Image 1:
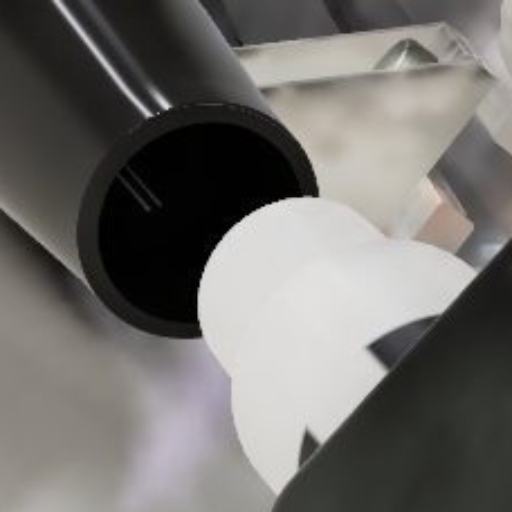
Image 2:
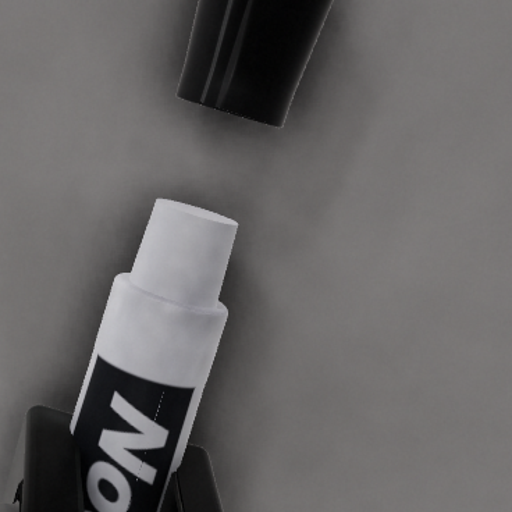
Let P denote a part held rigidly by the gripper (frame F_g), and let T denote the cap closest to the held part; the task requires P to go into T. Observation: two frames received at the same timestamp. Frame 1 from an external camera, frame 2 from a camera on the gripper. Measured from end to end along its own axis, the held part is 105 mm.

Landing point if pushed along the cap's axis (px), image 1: [213, 201]
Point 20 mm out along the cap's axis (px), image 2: [185, 246]

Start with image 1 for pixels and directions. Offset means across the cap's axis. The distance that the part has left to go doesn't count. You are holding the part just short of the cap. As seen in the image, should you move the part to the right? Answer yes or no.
No
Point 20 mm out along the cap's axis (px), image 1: [313, 353]
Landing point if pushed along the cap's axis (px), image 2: [228, 113]
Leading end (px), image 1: [294, 292]
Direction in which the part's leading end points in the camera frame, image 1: [-0.45, -0.47, 0.76]
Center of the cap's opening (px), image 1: [201, 223]

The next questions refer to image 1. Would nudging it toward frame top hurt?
Yes

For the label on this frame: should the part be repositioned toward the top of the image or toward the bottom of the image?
Bottom
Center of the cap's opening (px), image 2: [228, 112]
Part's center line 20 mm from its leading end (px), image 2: [156, 343]
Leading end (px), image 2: [197, 211]
